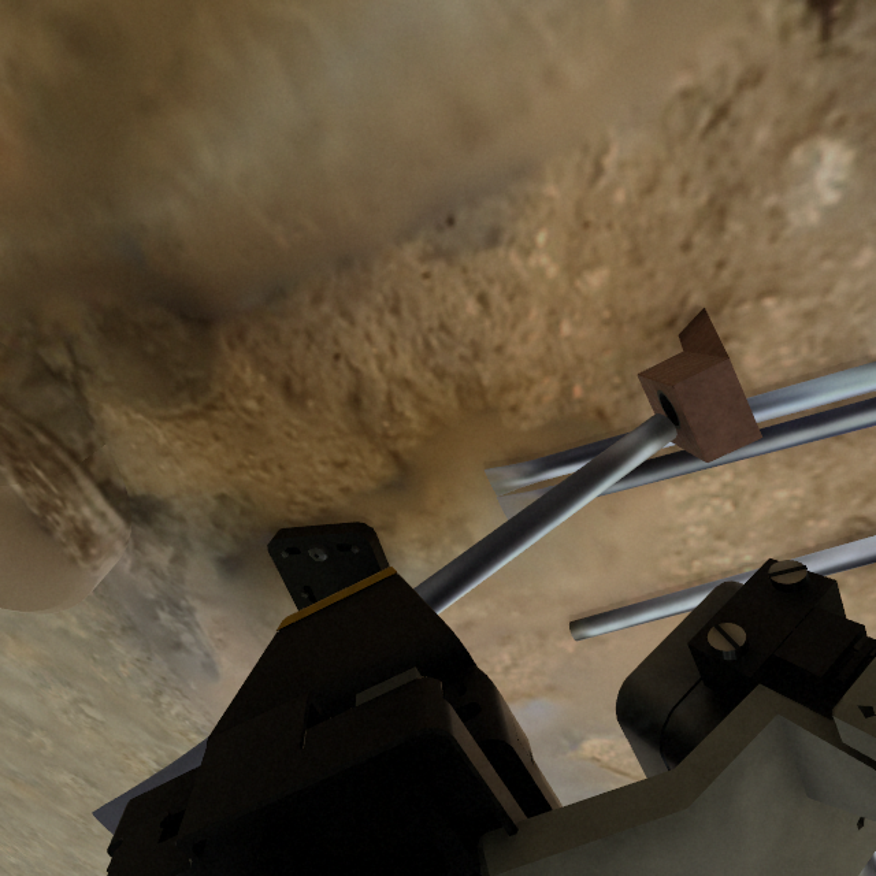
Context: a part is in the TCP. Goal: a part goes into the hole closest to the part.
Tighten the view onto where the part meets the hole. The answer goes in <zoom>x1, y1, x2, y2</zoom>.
<zoom>550, 360, 710, 520</zoom>
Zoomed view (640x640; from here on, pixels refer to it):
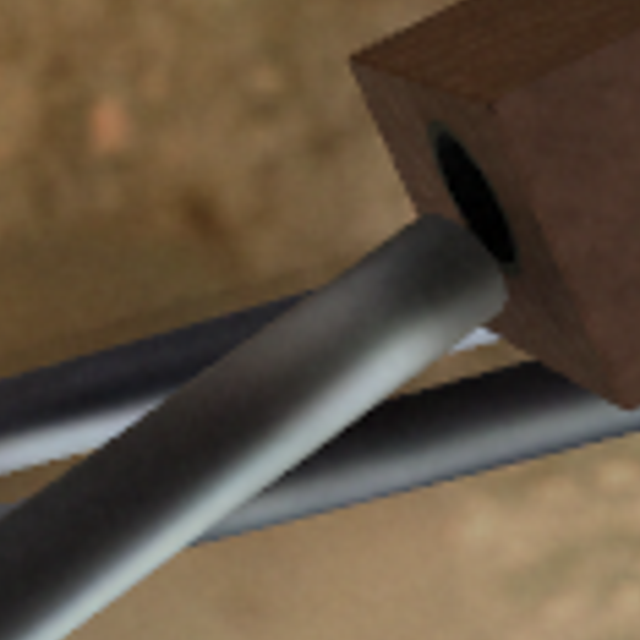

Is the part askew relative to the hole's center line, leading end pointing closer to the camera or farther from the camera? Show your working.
If it were straight, the part would be seen about 78° from end-on
It's seen about 59° from end-on
Its rear end leans 78 - 59 = 19° closer to the camera, so its leading end points farther from the camera
=> farther

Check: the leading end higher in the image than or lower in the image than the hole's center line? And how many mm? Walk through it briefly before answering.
Leading end at (457, 265), hole at (473, 198)
Gap along the axis ≈ 4.2 mm
Pushed straight in, it lands at (500, 244)
Its miss has a component of 53.5 px down in the image
Scale that way ≈ 11.08 px/mm
Offset = 53.5 / 11.08 = 4.8 mm
=> lower, 4.8 mm

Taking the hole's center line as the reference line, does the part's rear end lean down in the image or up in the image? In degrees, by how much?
down, 9 degrees

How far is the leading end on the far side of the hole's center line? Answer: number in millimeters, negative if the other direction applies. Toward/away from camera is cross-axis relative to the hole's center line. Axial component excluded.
-0.4

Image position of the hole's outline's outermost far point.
(458, 206)

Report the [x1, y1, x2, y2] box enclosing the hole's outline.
[435, 132, 513, 263]

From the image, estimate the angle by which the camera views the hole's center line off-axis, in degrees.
77 degrees

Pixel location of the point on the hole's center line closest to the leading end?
(430, 219)
